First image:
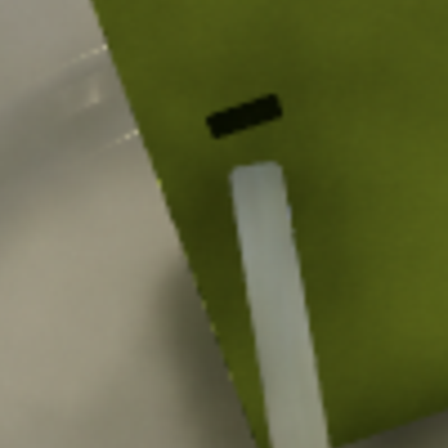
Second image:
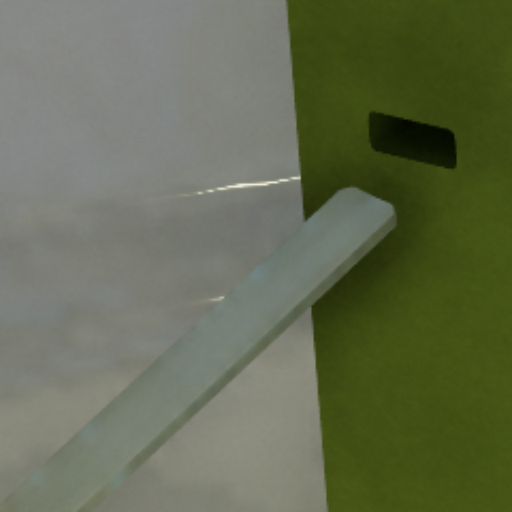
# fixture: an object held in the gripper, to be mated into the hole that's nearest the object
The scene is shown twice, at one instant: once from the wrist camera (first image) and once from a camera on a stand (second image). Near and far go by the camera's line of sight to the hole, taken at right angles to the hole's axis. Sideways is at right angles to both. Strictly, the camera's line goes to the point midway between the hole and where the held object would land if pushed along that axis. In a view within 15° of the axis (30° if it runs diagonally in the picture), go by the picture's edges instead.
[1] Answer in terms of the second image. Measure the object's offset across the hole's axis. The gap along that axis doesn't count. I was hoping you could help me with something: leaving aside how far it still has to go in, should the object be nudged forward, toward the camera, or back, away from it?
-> forward
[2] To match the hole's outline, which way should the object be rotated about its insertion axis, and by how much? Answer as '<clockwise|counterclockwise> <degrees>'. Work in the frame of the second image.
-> counterclockwise 6
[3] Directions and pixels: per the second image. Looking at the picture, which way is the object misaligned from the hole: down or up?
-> Down
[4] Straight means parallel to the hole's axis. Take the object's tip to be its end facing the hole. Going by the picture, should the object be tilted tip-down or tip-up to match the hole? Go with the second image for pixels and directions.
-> tip-down
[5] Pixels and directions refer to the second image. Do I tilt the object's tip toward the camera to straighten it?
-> No.
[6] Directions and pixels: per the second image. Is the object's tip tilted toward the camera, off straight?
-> Yes.
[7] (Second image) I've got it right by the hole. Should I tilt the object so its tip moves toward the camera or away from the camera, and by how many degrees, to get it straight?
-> Tip away from the camera, 16°
